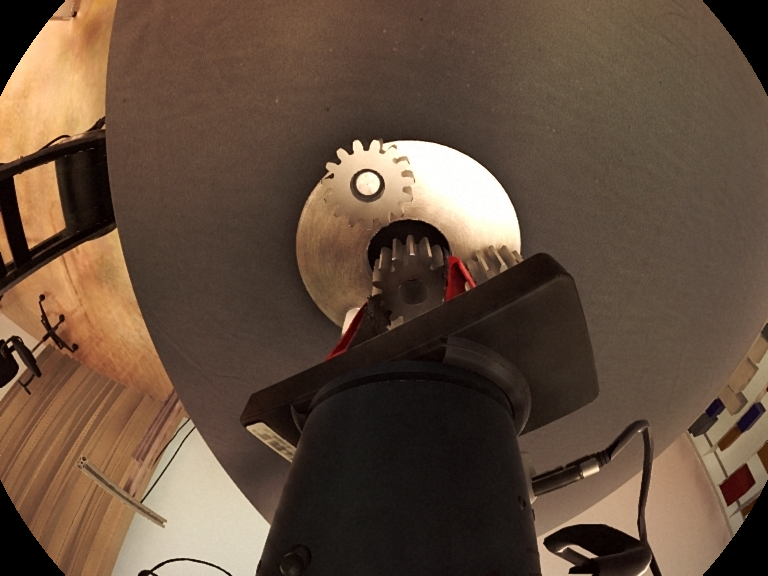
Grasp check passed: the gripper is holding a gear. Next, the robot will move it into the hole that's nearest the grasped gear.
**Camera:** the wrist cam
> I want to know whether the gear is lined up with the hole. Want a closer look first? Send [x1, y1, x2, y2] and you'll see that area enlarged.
[340, 190, 520, 370]
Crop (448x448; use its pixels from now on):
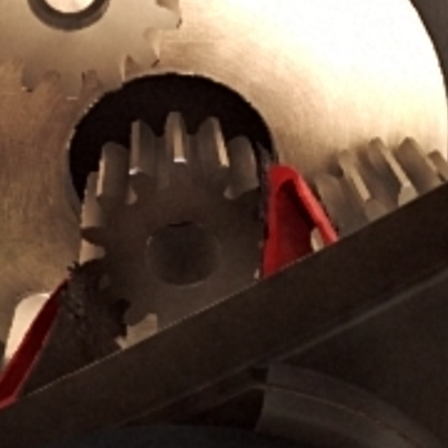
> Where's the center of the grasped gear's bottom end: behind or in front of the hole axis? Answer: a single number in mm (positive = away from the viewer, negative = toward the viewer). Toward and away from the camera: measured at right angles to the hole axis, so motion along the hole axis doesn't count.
+2
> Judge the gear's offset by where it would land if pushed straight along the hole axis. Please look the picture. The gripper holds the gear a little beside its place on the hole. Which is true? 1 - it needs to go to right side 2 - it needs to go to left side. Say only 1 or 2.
2
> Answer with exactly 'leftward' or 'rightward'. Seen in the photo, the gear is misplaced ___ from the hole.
rightward
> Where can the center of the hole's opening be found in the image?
(171, 175)
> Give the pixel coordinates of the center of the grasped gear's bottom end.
(178, 197)
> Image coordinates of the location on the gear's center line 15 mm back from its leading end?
(180, 229)
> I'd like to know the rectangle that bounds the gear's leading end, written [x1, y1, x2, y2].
[87, 112, 268, 273]
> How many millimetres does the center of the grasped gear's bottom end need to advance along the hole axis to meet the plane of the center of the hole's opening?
7 mm
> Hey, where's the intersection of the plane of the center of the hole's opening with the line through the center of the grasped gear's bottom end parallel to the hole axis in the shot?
(177, 184)
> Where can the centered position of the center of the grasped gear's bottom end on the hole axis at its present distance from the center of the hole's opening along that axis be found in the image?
(172, 187)
